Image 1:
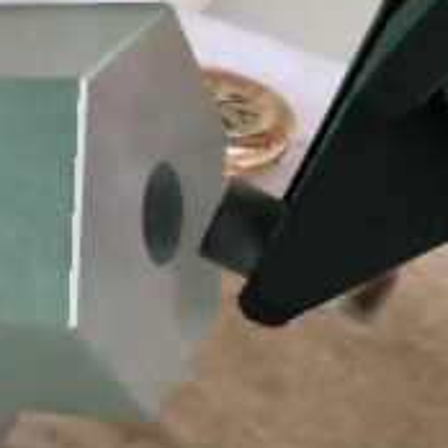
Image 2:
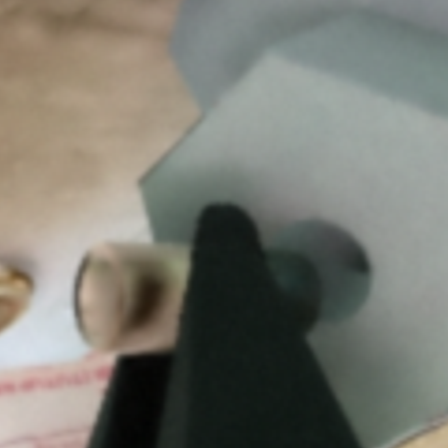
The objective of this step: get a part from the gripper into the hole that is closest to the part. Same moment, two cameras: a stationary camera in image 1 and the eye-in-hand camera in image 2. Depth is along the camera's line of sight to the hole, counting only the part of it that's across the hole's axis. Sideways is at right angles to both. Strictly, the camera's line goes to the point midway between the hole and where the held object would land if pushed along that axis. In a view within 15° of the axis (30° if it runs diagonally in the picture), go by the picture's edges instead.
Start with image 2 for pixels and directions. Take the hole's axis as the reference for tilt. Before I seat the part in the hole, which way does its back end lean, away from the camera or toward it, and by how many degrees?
Away from the camera, by 4 degrees.

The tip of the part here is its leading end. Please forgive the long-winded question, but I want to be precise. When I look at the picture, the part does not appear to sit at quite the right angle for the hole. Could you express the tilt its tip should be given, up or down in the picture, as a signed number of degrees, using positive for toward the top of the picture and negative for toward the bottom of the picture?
+31°

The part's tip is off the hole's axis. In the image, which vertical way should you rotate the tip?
Up

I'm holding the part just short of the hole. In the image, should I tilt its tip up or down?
Up
